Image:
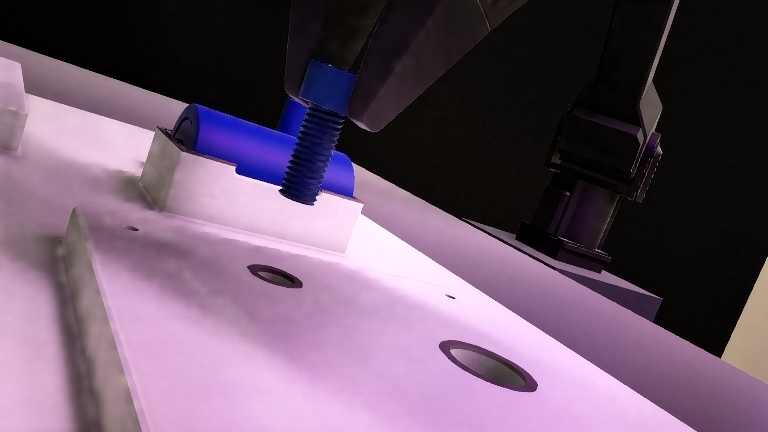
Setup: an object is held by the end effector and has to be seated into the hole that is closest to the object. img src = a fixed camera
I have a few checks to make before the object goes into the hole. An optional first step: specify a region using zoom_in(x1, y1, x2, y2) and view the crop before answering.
zoom_in(140, 50, 460, 370)
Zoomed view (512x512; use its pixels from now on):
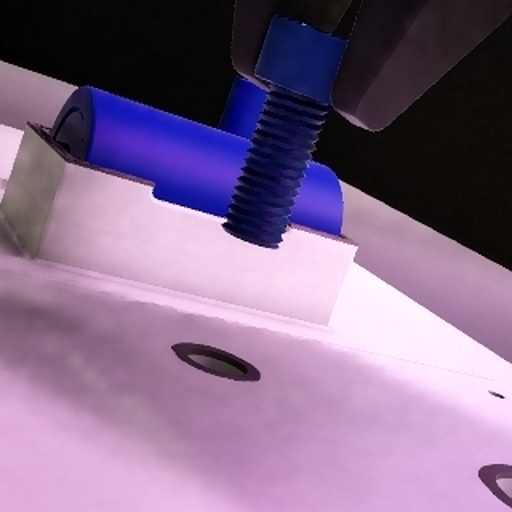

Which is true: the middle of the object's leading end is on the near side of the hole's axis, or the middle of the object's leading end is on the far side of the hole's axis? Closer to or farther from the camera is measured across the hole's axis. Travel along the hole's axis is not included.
near side

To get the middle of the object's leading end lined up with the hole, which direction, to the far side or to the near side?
far side

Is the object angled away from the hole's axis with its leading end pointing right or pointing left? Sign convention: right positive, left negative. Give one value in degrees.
0
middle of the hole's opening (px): (217, 361)
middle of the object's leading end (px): (250, 237)
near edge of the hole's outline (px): (214, 370)
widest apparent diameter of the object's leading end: 64 px
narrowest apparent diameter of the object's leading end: 11 px
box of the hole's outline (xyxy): [186, 348, 248, 375]
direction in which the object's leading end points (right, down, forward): [-0.35, 0.92, 0.16]
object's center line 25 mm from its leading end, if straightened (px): (315, 57)
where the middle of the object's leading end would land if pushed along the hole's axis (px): (205, 362)
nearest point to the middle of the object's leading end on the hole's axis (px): (261, 239)
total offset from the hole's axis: 3 mm
